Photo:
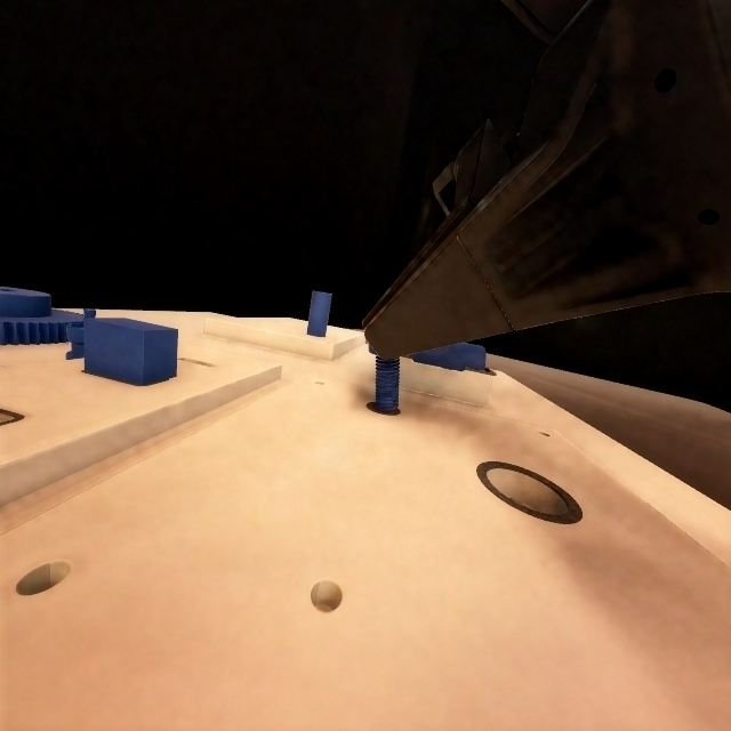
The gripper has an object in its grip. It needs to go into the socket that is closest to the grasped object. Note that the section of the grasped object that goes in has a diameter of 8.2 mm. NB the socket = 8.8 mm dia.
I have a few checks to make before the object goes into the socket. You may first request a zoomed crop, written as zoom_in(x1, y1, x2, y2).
zoom_in(320, 330, 440, 450)
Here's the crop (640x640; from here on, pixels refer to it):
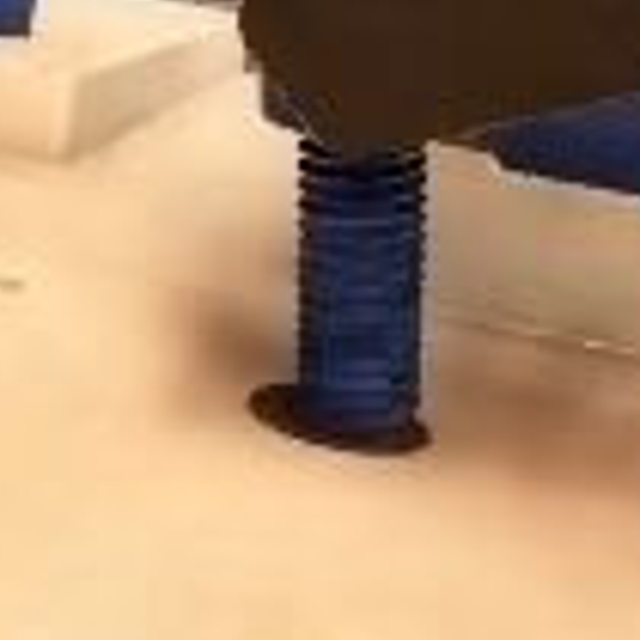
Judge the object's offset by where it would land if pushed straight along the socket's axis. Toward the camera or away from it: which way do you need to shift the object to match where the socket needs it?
Away
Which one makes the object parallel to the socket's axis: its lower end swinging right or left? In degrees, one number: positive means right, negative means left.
-9
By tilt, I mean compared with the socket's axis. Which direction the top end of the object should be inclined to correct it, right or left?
It should be inclined to the right.
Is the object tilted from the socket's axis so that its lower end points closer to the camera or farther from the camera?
Farther
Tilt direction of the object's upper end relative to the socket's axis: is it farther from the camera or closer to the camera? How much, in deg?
7° closer
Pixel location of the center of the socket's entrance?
[338, 417]
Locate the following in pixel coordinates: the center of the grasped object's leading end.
[357, 407]
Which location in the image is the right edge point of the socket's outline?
[403, 431]
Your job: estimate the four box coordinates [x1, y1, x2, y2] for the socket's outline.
[275, 392, 402, 443]
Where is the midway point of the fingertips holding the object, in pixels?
[281, 76]
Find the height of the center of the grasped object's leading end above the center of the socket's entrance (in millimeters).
1.8
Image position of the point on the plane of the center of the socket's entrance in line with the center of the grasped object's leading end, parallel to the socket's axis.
[352, 433]
